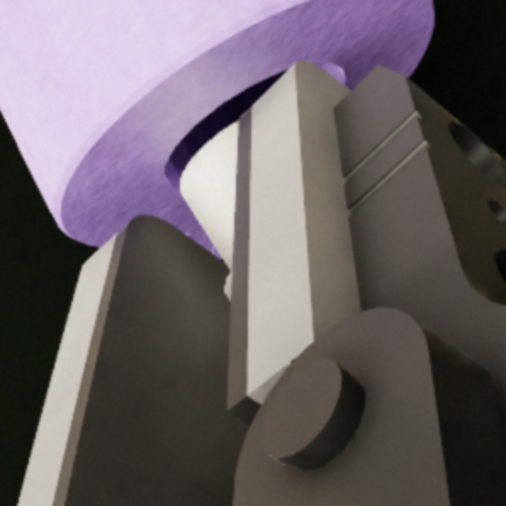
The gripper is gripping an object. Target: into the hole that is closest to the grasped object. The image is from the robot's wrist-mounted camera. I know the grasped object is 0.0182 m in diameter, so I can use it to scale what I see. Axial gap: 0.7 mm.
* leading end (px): [245, 145]
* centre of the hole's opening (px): [256, 129]
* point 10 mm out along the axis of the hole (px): [312, 215]
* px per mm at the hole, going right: 10.5
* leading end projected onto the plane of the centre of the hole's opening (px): [241, 139]
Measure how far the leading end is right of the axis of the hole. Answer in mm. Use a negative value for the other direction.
-1.7
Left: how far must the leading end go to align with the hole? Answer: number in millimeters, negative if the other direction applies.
-1.7
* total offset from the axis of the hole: 1.7 mm
